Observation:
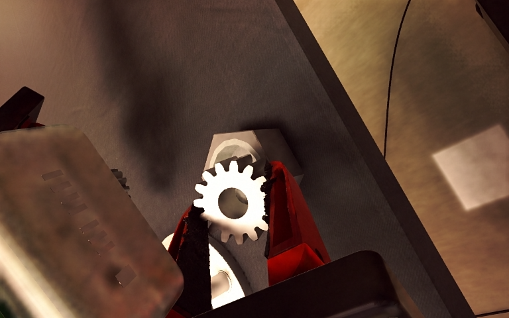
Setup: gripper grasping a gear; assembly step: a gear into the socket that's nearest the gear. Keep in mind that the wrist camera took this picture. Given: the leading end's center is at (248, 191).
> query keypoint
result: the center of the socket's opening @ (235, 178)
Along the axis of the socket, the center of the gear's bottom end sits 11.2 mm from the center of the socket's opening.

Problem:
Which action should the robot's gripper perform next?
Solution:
Tilt the gear's rear end 7° toward the top of the picture and 24° to the far side, pivoting on its leading end. Move the gear 9 mm toward the top of the picture and 19 mm to the far side. Then slide it straight in.
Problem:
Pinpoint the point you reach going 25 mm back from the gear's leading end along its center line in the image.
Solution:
(232, 203)
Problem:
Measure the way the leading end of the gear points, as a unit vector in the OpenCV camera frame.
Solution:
[0.27, -0.13, 0.95]
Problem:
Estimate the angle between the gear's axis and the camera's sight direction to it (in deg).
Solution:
22°
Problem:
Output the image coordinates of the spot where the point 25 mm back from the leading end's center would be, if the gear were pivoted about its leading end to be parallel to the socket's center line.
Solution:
(214, 200)
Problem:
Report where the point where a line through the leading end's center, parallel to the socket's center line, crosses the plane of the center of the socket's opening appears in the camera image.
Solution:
(260, 187)
